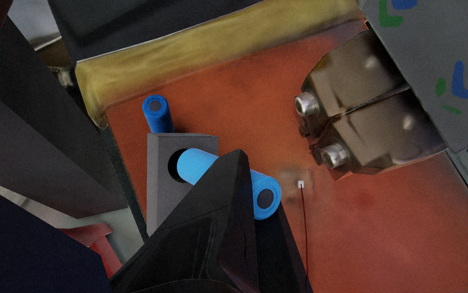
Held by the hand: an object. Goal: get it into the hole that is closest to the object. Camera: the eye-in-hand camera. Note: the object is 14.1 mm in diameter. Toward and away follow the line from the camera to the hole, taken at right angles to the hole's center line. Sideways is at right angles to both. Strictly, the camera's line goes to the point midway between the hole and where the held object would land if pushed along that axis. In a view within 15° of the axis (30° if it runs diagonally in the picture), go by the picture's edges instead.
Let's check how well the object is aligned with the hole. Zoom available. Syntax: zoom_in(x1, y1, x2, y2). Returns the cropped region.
zoom_in(140, 110, 240, 210)
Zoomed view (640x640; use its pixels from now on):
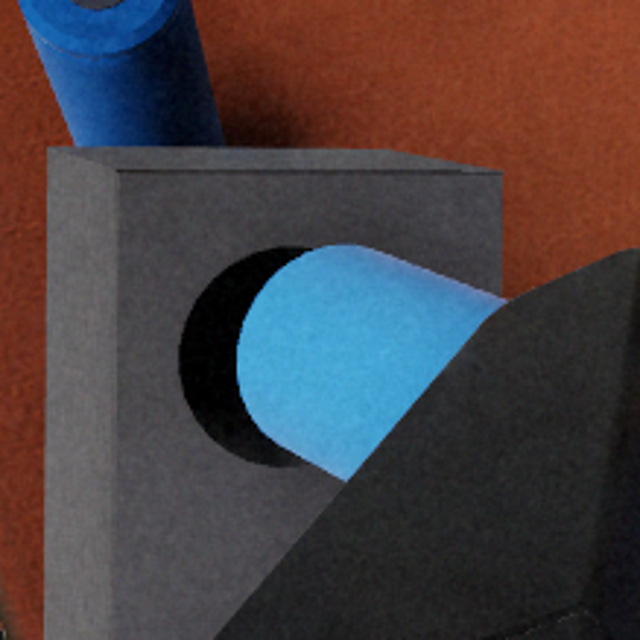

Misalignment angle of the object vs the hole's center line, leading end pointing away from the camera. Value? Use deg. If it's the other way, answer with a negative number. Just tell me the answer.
-14.8
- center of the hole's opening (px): [289, 357]
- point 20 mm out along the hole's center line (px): [364, 398]
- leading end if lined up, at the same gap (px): [338, 384]

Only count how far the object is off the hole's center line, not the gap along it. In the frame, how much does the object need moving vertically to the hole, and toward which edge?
1.8 mm, toward the bottom edge
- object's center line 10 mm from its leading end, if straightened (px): [369, 368]
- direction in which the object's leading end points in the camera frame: [-0.56, -0.18, 0.81]

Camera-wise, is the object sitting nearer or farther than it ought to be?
nearer

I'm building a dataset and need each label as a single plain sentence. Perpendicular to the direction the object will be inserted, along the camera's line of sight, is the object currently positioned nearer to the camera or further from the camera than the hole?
It is positioned nearer to the camera.
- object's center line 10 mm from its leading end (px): [404, 382]
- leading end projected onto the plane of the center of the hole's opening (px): [280, 323]
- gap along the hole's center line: 13.7 mm
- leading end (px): [328, 347]
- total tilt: 14.9°
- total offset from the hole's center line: 2.6 mm
